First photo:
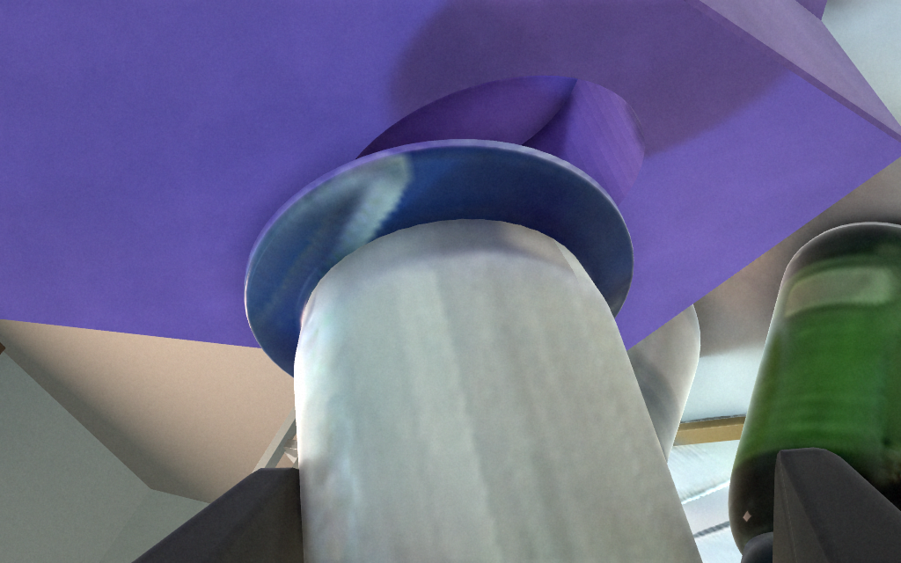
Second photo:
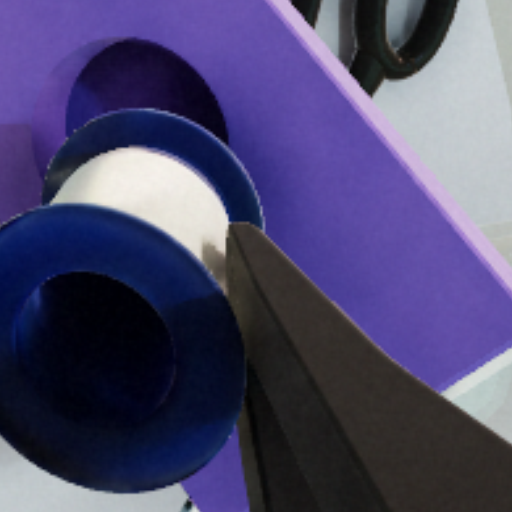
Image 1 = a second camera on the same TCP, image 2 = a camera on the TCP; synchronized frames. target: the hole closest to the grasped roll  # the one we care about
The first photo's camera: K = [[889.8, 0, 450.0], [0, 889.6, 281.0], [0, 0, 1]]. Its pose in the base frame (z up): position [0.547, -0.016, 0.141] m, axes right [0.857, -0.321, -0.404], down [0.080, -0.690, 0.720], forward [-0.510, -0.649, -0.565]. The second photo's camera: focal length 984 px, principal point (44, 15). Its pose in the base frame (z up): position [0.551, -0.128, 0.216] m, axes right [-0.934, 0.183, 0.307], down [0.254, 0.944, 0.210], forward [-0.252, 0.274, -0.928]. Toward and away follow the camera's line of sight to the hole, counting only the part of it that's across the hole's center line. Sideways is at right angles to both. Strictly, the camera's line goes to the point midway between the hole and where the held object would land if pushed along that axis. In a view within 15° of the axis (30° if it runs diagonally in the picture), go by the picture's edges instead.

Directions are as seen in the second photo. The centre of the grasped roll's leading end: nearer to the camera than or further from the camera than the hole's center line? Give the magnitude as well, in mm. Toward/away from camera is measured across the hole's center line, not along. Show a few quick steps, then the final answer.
The second photo: leading end at (150, 219), hole at (126, 141)
The first photo: leading end at (443, 287), hole at (491, 196)
Let g be the gap along the axis, d the offset away from the second photo's camera, and s the offset downward in the second photo
s ≈ 11.2 mm
In the second photo it looks 0.6 mm out along the axis: 0.31 g + 0.94 d - 0.12 s = 0.6
In the first photo it looks 5.1 mm out along the axis: 0.83 g - 0.22 d - 0.51 s = 5.1
Solving: g = 12.5 mm, d = -2.0 mm
So: 2.0 mm nearer
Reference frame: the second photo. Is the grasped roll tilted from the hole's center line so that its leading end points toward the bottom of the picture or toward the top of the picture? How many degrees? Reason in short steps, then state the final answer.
Leading end at (150, 219)
30 mm back along its center line: (103, 318)
If it were straight, that would be at (76, 269)
The difference has a component of 56.5 px toward the bottom of the picture
At about 9.61 px/mm, that's 56.5 / 9.61 = 5.9 mm
Its tail end leans asin(5.9 / 30) = 11° that way, so its leading end points toward the top of the picture
So: 11° up
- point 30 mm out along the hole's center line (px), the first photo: (613, 489)
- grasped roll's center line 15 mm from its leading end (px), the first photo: (479, 450)
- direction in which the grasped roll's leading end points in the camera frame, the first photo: [-0.17, -0.75, 0.64]
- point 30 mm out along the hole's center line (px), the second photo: (56, 167)
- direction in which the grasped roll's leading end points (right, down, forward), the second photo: [0.27, -0.16, 0.95]
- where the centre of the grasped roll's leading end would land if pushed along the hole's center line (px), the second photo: (172, 204)
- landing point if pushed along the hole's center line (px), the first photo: (400, 168)
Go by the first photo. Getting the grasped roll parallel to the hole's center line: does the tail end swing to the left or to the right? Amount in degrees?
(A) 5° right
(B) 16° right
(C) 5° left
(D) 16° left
A
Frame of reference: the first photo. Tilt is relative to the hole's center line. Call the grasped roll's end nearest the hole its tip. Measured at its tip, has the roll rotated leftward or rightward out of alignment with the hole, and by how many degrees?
Rightward, 5°
